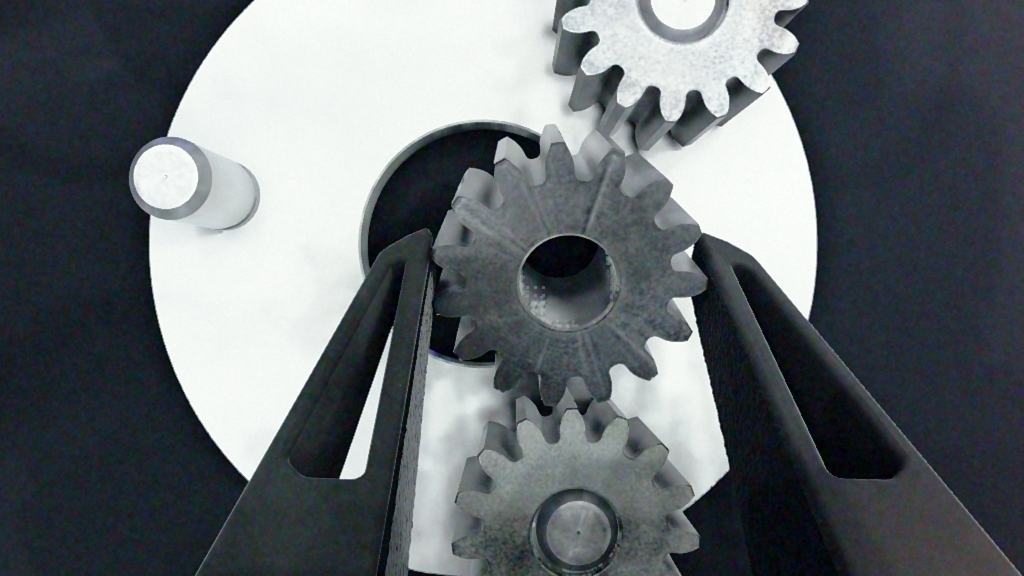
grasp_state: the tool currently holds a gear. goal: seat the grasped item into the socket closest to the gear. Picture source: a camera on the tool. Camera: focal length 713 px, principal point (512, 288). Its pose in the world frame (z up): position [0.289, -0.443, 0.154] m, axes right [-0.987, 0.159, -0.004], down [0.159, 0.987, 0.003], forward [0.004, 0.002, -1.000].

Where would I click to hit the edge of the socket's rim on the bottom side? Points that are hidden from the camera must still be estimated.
(482, 367)

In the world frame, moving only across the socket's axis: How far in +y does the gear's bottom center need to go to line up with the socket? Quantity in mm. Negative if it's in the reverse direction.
-2.3

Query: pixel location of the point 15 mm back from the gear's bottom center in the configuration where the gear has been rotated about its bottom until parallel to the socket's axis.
(564, 233)

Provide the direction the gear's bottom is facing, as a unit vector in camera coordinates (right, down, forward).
[0.01, -0.32, 0.95]

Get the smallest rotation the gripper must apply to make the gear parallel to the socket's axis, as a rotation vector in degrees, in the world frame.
[18, -3, 0]

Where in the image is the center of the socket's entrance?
(482, 243)

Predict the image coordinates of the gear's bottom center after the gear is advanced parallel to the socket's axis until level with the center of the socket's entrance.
(555, 243)

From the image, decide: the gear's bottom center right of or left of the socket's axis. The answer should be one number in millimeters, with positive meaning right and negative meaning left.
14.8

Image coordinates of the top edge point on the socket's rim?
(482, 120)

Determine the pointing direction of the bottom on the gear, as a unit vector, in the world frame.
[-0.06, -0.31, -0.95]

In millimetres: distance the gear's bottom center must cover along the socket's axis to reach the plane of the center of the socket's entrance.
Can't tell exactly when looking along the axis: roughly 0 to 16 mm. A look from the side would help.

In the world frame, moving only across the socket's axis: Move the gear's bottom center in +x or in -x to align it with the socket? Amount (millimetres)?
14.7 mm +x

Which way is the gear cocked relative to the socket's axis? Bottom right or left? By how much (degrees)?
0 deg

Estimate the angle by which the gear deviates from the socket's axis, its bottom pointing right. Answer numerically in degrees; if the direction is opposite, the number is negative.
0

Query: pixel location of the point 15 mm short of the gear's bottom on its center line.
(563, 262)

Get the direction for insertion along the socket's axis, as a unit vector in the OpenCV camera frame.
[0.00, 0.00, 1.00]

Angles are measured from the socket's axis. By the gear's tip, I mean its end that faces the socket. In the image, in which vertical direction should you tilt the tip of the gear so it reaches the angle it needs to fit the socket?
Down

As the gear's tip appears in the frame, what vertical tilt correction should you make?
Tip tilted down

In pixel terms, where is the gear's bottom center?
(558, 239)
